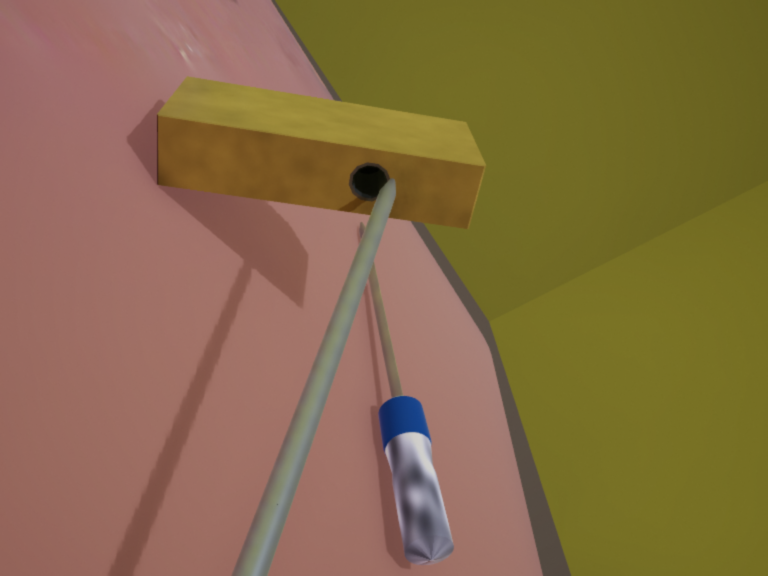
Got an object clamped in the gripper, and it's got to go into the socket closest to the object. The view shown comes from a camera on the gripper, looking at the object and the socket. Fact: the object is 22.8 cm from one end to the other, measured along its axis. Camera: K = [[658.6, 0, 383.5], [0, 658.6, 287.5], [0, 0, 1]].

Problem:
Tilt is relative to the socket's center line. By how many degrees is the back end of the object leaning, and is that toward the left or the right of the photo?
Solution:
12.4°, toward the left.
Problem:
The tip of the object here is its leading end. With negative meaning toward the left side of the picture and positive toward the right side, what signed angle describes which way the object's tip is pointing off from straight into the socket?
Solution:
+12.4°
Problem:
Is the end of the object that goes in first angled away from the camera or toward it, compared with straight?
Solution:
toward
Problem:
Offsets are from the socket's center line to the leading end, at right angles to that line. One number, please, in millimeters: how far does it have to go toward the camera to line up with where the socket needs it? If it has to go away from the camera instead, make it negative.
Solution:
-0.7 mm
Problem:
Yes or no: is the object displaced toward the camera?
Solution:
Yes
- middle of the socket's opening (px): (369, 182)
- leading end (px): (392, 181)
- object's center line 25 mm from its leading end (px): (374, 229)
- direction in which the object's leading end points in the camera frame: [0.17, -0.57, 0.81]
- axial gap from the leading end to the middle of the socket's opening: 2.4 mm
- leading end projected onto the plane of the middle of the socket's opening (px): (391, 177)
